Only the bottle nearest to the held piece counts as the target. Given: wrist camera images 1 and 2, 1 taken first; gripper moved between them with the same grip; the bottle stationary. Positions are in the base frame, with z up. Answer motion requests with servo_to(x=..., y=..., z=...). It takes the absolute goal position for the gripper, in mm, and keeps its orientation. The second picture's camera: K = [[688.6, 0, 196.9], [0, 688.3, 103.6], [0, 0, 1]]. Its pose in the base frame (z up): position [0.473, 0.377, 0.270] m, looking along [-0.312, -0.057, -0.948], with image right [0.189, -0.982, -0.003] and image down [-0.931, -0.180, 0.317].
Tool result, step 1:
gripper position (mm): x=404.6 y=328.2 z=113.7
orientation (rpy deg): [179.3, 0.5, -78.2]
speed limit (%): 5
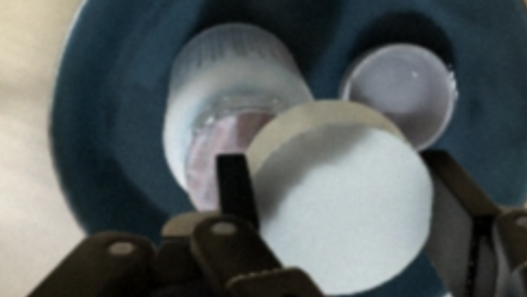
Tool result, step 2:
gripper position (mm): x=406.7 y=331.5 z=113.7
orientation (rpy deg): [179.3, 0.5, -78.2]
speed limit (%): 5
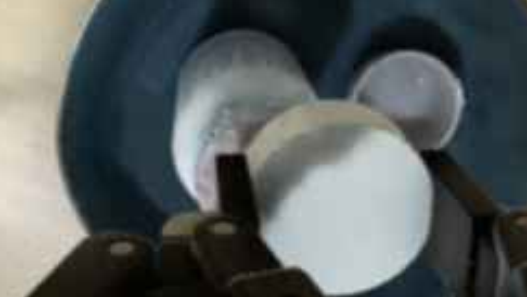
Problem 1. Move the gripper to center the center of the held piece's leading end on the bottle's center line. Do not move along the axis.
servo_to(x=395.5, y=344.4, z=113.7)
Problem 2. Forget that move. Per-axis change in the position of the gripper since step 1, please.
x=2.1 y=3.3 z=0.0
